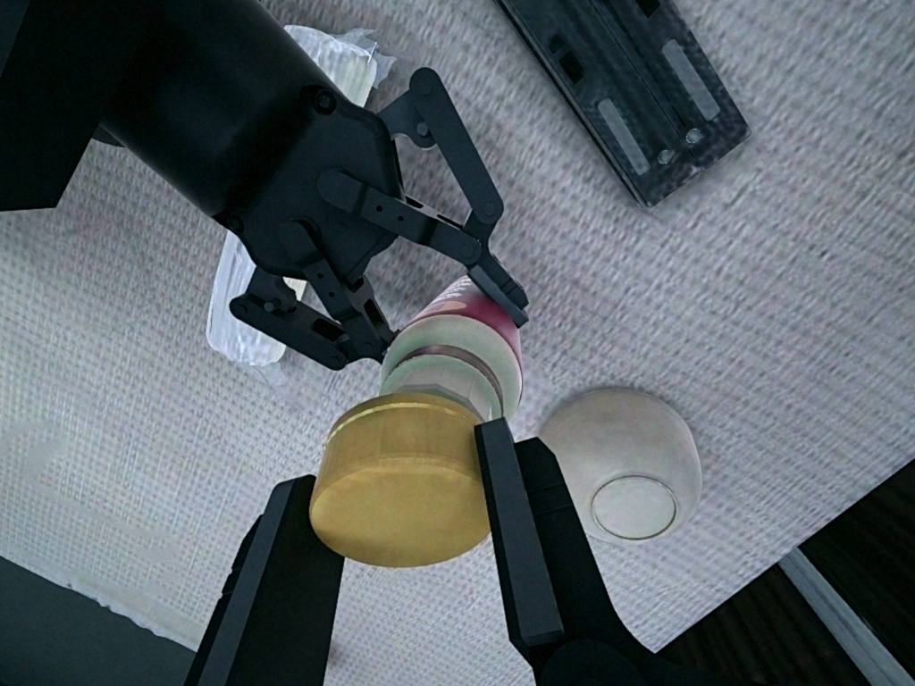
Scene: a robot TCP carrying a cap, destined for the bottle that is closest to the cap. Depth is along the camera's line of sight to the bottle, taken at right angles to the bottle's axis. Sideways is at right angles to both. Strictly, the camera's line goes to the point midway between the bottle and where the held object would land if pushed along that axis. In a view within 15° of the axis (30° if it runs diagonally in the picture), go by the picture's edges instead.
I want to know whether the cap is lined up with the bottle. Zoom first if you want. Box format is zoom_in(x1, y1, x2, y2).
zoom_in(270, 300, 530, 560)
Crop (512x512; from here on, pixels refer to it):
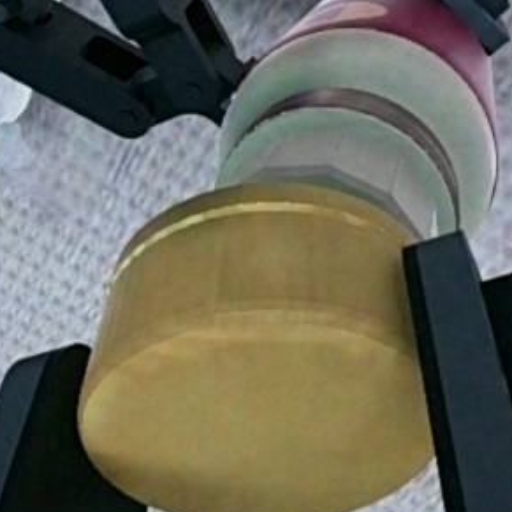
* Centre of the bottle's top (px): (312, 278)
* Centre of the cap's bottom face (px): (275, 301)
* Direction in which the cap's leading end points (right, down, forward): [-0.07, -0.55, 0.83]
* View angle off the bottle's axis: 36°
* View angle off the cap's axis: 51°
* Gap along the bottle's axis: 8.2 mm
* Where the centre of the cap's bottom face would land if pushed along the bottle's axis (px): (291, 264)
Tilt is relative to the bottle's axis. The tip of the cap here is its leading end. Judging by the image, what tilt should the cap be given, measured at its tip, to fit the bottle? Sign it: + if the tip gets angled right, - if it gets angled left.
16°
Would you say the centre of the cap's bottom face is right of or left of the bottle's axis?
Left
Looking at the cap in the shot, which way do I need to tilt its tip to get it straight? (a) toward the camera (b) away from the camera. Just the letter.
b
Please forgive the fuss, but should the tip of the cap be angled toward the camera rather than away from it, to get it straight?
No
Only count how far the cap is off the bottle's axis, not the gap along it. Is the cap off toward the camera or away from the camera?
toward the camera
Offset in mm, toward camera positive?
0.7 mm
